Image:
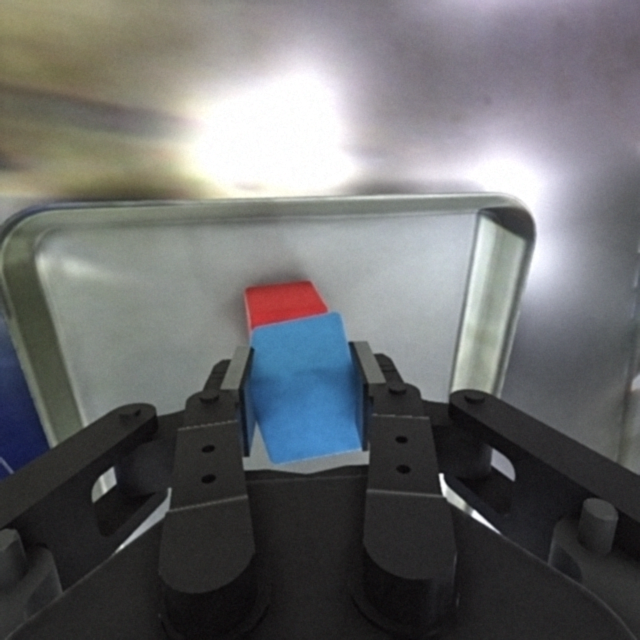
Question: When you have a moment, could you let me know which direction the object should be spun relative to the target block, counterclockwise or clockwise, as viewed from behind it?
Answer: Clockwise
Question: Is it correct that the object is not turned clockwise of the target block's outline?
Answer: Yes
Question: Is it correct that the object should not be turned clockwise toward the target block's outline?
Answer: No
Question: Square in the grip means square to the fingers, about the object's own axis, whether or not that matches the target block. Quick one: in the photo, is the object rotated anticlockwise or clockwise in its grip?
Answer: It's rotated anticlockwise in its grip.
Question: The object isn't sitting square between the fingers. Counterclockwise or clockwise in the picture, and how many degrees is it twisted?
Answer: Counterclockwise, 10°
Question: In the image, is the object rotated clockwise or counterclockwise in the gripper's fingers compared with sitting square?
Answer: counterclockwise
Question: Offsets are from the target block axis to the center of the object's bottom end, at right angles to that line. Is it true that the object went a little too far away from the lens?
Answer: No
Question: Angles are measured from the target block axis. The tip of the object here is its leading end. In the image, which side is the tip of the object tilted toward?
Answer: Right
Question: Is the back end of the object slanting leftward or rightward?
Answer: It slants leftward.
